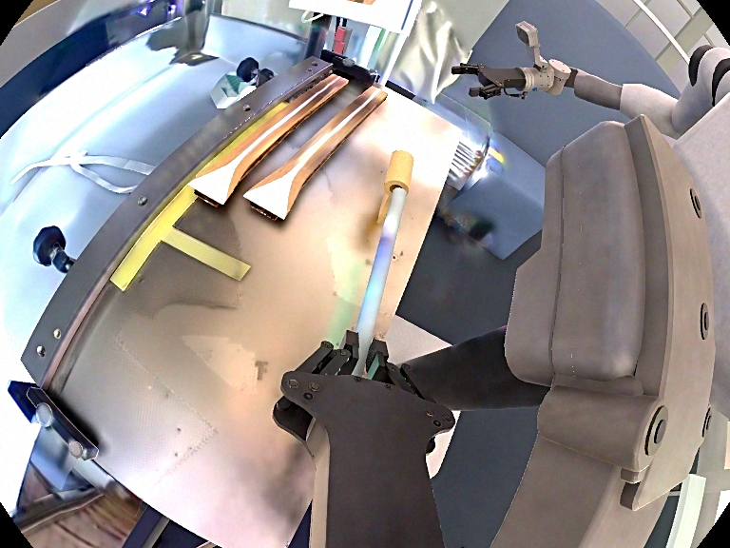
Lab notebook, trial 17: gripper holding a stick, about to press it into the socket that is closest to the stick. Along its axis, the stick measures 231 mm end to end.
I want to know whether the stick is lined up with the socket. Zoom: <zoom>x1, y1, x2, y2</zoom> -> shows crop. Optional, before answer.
<zoom>350, 150, 450, 250</zoom>
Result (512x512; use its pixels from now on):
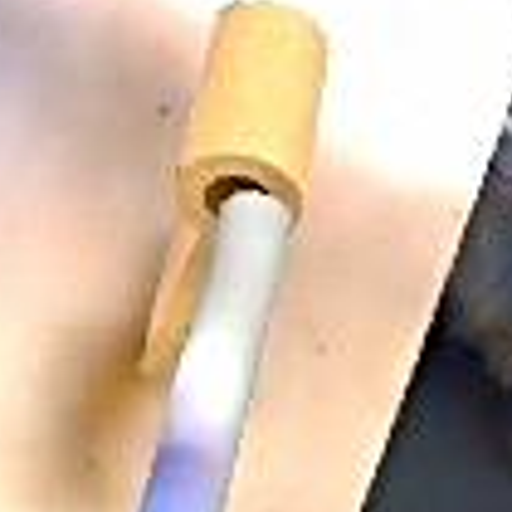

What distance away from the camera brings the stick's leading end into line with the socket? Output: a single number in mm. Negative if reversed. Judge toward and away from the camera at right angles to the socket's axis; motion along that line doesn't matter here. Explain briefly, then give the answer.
Leading end at [256, 216], socket at [237, 201]
Gap along the axis ≈ 11.9 mm
Pushed straight in, it lands at [265, 172]
Its miss has a component of 33.9 px towards the camera
Scale that way ≈ 3.78 px/mm
Offset = 33.9 / 3.78 = 9.0 mm
Answer: 9.0

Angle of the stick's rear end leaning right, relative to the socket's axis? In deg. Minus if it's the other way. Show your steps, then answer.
Leading end at [256, 216]
50 mm back along its center line: [201, 436]
If it were straight, that would be at [211, 436]
The difference has a component of 9.9 px left
At about 6.27 px/mm, that's 9.9 / 6.27 = 1.6 mm
Its rear end leans asin(1.6 / 50) = 2° that way, so its leading end points right
Answer: -2

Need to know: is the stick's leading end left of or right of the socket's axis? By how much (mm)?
Right, 3.9 mm
